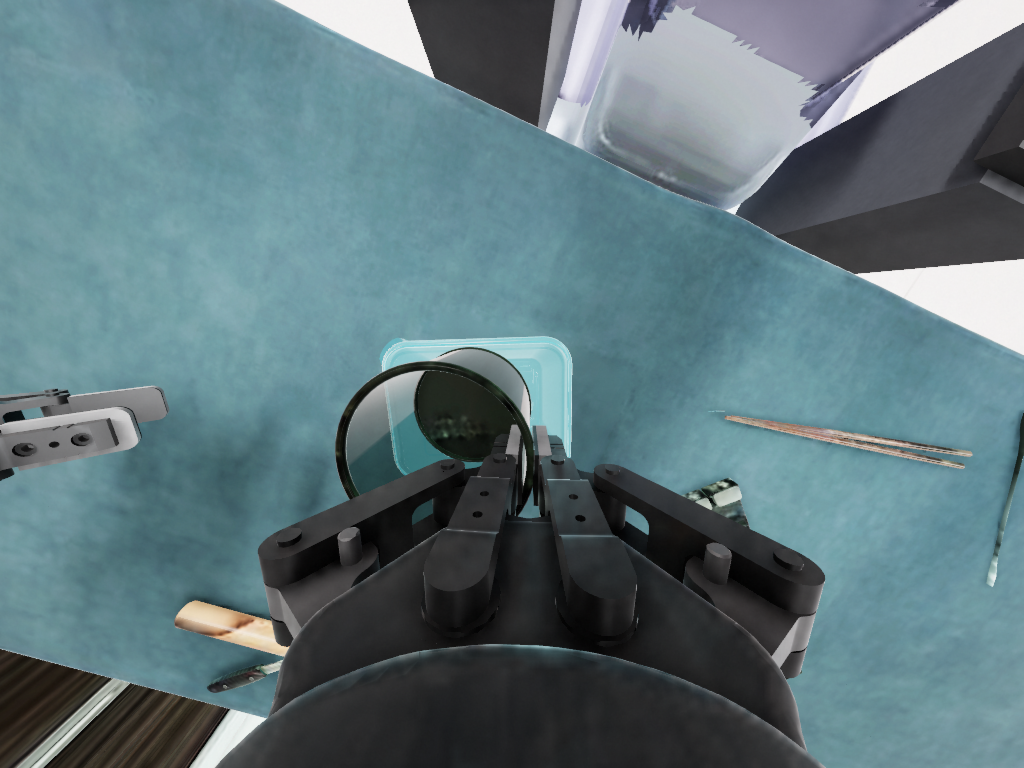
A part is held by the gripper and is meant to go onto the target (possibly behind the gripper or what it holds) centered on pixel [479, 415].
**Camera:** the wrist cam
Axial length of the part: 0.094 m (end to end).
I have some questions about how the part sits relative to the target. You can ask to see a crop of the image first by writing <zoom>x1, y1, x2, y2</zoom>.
<zoom>340, 270, 610, 540</zoom>
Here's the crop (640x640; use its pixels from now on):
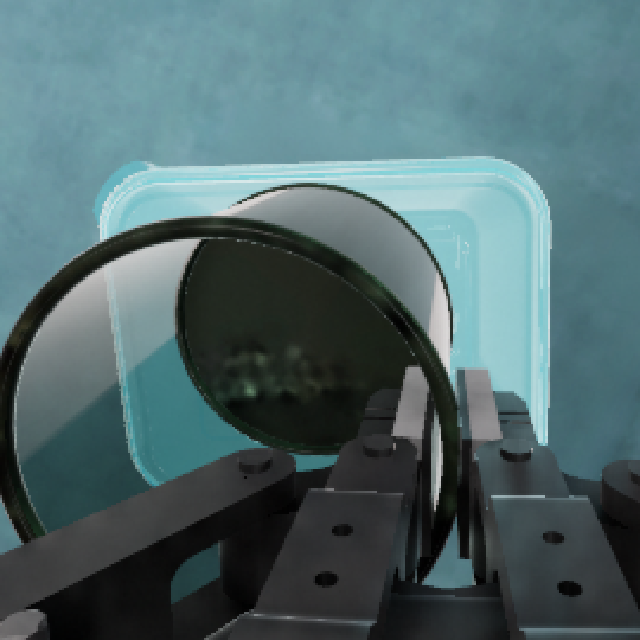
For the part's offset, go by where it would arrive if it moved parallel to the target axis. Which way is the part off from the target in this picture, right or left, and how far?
Left, 7 mm
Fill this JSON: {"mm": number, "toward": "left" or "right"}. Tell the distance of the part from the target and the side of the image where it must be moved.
{"mm": 7, "toward": "right"}
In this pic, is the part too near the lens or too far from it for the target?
Too near
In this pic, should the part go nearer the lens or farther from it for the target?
Farther
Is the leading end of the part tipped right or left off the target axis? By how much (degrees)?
right, 4°
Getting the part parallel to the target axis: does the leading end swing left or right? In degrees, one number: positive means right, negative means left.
-4
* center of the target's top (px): (330, 344)
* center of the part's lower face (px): (314, 322)
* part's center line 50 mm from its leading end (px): (275, 377)
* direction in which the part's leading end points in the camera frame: [0.06, -0.20, 0.98]
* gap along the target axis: 12 mm
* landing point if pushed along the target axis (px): (318, 310)
